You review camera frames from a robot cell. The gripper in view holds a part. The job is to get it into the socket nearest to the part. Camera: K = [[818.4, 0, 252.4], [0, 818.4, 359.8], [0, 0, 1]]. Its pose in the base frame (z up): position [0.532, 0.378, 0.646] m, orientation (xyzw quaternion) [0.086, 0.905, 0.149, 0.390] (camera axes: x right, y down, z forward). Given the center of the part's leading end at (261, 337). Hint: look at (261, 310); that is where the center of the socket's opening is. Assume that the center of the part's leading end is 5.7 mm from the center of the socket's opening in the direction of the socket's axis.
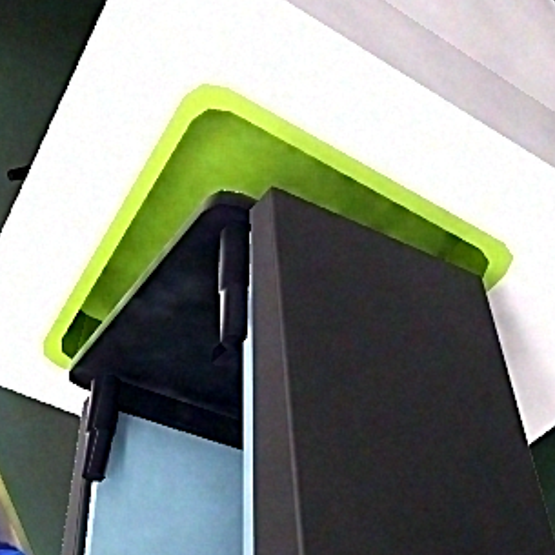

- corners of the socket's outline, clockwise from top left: (205, 96), (501, 260), (298, 453), (52, 353)
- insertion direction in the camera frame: [0.04, -0.72, 0.70]
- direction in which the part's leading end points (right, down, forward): [0.03, -0.83, 0.56]
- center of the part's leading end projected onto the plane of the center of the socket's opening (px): (262, 309)
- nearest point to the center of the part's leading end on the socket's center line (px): (260, 338)
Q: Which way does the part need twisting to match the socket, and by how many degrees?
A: Counterclockwise, 2°
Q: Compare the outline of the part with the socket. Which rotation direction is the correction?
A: Counterclockwise
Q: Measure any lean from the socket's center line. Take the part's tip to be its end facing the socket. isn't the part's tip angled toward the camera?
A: yes
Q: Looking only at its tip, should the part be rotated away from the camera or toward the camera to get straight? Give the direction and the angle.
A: Away from the camera, 10°
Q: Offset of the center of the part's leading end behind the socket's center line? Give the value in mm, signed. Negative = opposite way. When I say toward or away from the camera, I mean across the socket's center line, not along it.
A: -0.1
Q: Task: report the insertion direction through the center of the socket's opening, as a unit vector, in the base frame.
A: [0.45, -0.52, -0.72]
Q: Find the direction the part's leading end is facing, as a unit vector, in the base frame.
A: [0.36, -0.66, -0.66]
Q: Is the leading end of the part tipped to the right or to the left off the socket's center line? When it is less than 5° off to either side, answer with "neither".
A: neither
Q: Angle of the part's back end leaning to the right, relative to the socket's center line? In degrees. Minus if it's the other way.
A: 1
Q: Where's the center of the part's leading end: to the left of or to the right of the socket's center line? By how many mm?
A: right, 0.1 mm
